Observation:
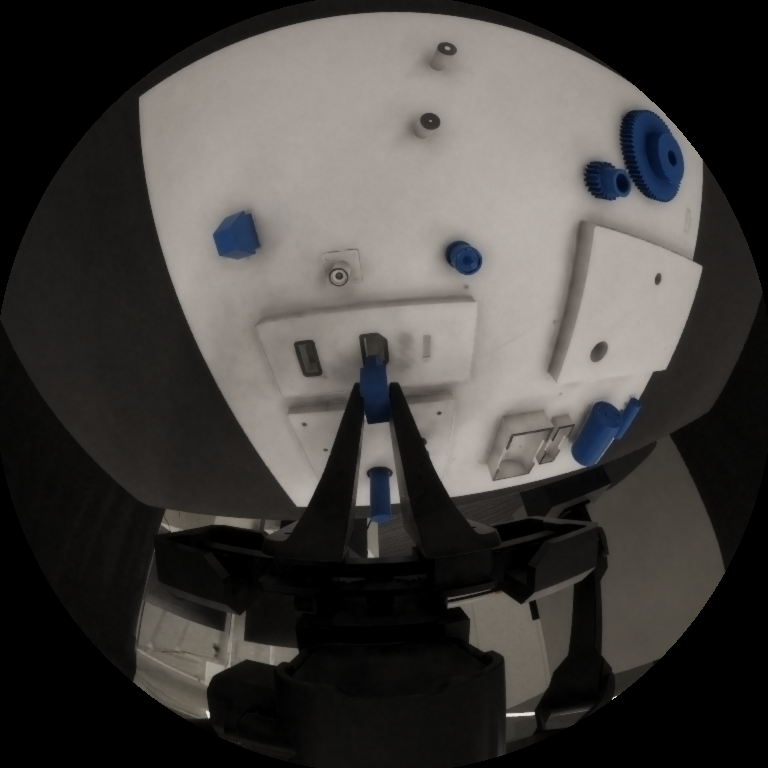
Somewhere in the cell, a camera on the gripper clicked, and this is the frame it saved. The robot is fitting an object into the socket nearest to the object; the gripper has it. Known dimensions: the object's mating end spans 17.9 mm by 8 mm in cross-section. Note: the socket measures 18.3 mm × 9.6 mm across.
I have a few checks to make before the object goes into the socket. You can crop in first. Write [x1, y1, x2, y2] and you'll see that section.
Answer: [300, 320, 420, 440]
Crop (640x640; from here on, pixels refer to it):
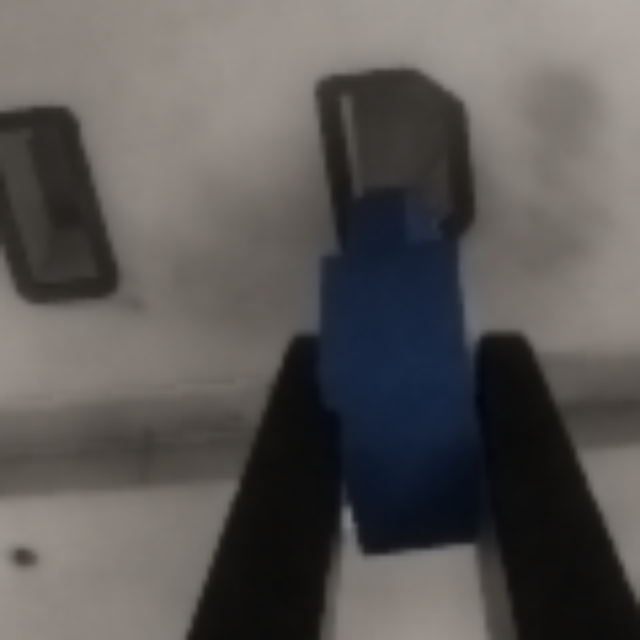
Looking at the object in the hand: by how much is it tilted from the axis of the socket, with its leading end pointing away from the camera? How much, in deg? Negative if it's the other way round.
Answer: 0
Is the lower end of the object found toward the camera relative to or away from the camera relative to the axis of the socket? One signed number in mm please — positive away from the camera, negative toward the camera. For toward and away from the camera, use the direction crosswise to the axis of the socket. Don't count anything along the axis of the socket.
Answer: 5.9
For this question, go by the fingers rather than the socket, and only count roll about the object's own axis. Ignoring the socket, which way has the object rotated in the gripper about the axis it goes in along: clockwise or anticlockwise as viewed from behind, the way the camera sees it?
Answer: anticlockwise
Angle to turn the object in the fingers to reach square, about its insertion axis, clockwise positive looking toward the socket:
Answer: +8°
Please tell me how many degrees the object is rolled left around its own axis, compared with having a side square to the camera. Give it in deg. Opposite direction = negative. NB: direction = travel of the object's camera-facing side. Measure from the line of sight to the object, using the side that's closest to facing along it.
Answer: 6
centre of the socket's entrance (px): [399, 170]
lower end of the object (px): [402, 269]
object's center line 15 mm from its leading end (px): [407, 368]
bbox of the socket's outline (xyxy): [341, 90, 452, 249]
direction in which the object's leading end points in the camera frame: [-0.05, -0.63, 0.78]
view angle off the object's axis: 36°
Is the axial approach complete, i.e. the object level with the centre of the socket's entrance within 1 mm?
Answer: no
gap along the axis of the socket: 8.6 mm
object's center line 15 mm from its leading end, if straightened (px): [405, 368]
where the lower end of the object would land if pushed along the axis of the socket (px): [401, 219]
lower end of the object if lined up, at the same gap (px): [400, 218]
